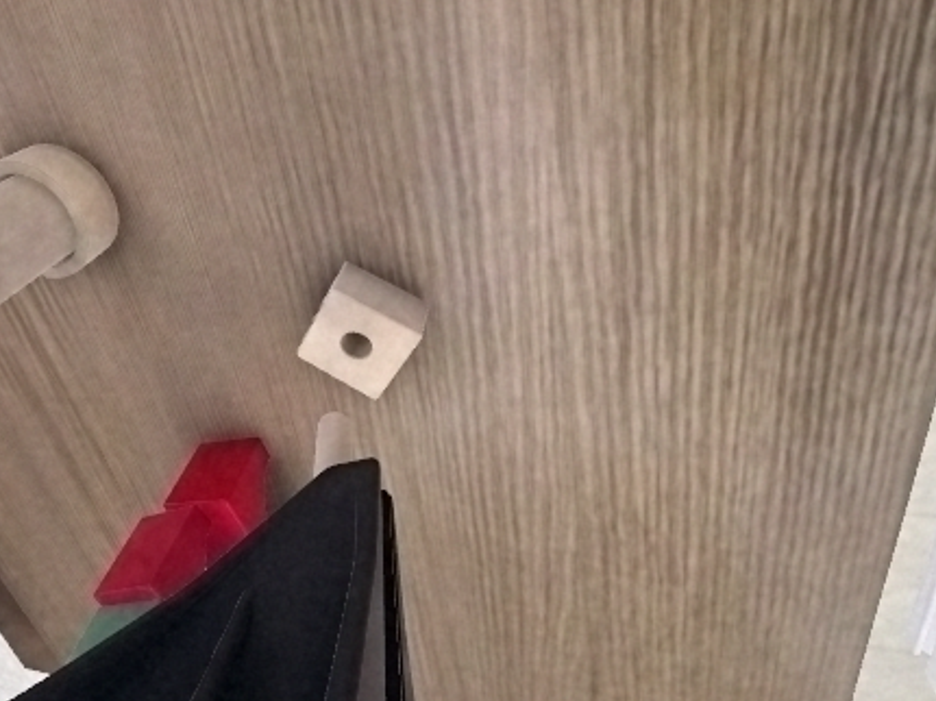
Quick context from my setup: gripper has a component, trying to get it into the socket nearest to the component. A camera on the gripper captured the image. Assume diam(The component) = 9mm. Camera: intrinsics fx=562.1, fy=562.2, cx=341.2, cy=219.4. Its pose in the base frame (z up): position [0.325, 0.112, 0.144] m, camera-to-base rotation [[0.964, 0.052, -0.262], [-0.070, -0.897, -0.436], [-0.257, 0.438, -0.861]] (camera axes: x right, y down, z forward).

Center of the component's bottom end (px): (335, 425)
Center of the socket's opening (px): (355, 346)
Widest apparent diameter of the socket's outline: 33 px
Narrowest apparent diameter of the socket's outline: 25 px
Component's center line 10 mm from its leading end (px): (333, 453)
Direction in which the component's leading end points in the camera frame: [0.02, -0.36, 0.93]
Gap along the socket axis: 23 mm
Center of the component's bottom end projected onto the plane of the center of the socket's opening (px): (355, 367)
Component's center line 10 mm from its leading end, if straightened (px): (324, 455)

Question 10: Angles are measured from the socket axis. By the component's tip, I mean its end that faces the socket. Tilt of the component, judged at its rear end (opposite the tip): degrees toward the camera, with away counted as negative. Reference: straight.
9°

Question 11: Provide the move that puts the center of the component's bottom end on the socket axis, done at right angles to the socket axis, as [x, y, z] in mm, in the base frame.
[0.5, 7.8, 0.0]

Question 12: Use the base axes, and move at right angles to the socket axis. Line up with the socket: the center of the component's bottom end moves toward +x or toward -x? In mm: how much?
0 mm

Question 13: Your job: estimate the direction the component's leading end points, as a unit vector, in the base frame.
[-0.24, -0.08, -0.97]

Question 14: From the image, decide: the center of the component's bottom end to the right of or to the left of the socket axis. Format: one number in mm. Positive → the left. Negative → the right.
-2

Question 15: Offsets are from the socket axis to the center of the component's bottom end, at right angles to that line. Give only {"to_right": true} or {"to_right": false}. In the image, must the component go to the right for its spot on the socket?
{"to_right": false}

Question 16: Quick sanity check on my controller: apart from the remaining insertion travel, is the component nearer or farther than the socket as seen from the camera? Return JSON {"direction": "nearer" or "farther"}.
{"direction": "farther"}

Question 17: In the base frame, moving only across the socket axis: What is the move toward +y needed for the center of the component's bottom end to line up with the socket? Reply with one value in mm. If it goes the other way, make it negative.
8

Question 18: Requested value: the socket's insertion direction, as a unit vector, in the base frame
[0.00, 0.00, -1.00]

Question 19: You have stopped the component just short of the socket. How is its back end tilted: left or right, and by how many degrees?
Right, 12°
